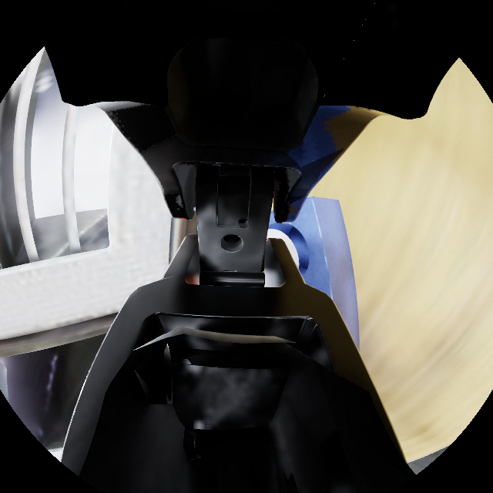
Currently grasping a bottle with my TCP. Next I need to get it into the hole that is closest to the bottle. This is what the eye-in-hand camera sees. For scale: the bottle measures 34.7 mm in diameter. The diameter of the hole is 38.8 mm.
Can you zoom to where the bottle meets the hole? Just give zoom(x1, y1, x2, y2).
zoom(240, 190, 360, 310)
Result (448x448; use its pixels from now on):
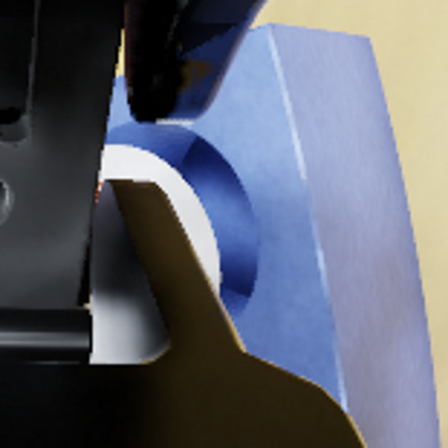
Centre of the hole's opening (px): [153, 239]
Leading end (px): [128, 259]
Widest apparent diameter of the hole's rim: 238 px
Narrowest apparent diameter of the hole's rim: 189 px
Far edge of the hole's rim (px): [71, 266]
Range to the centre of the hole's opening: 12.0 cm
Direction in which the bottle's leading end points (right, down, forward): [0.76, -0.16, 0.63]
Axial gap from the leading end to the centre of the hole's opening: 10 mm
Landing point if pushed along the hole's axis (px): [164, 247]
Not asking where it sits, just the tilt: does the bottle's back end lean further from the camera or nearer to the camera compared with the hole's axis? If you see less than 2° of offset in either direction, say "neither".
Further
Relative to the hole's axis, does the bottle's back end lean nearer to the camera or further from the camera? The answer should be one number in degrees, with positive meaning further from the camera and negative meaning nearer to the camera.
+4
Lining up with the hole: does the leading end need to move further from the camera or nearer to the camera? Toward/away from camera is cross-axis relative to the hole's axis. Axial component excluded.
Further
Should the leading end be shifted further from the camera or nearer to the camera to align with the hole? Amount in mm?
2 mm further
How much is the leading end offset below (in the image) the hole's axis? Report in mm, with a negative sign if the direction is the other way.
+2
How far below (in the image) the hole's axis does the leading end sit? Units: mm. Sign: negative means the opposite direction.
+2
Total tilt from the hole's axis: 4°
